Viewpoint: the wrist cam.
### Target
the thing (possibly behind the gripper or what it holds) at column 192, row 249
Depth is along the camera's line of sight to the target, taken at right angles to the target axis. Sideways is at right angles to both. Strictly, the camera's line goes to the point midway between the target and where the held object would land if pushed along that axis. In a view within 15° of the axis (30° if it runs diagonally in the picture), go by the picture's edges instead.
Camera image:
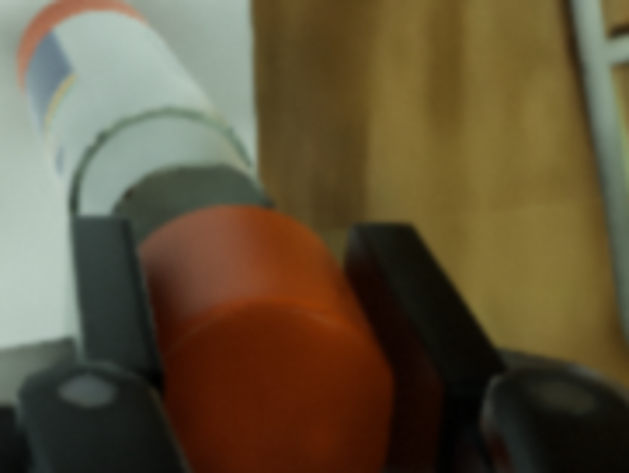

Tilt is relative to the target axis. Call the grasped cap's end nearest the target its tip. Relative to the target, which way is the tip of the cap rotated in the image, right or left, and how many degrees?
Right, 5 degrees

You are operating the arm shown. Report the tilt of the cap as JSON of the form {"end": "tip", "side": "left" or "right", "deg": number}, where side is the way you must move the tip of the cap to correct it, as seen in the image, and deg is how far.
{"end": "tip", "side": "left", "deg": 5}

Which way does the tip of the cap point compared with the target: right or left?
Right
